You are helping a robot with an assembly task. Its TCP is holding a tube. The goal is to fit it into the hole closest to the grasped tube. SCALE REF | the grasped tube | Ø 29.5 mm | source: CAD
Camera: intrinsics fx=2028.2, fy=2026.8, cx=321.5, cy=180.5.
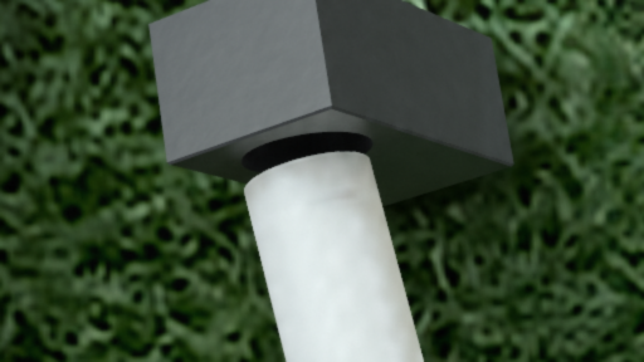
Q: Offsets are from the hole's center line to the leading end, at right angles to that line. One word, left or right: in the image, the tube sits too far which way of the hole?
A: left
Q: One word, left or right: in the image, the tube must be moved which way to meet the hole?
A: right
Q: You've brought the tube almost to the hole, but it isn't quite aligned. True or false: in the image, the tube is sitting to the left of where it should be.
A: True
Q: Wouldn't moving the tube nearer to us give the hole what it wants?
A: Yes
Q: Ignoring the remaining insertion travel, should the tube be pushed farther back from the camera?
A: No.
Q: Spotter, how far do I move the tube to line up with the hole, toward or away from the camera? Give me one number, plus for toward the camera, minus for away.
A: +2.6 mm
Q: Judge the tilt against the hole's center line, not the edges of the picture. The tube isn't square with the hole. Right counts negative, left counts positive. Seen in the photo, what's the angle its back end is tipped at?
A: -6°
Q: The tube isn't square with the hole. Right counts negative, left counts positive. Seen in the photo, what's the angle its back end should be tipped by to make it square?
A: 6°
